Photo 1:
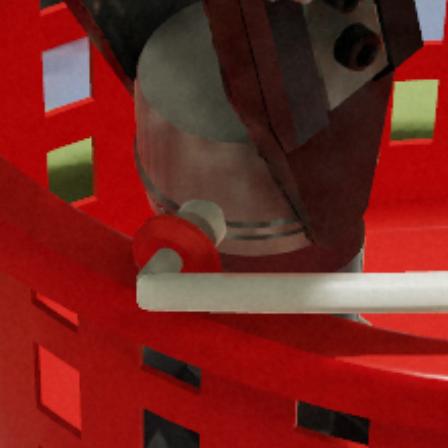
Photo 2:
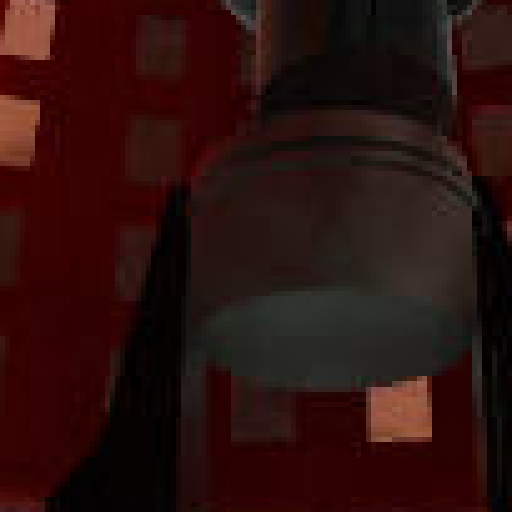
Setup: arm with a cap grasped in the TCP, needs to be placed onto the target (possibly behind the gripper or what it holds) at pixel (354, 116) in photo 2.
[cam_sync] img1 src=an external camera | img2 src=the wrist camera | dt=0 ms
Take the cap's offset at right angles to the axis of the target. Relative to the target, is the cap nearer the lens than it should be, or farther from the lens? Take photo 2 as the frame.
Farther
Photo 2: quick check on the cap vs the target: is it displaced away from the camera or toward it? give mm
away from the camera, 1.5 mm
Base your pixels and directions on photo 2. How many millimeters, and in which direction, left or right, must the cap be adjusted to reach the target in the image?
2.5 mm, right
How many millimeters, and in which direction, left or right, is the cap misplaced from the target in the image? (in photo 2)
2.5 mm, left
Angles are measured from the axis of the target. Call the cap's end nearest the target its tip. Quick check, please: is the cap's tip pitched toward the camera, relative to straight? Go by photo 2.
Yes
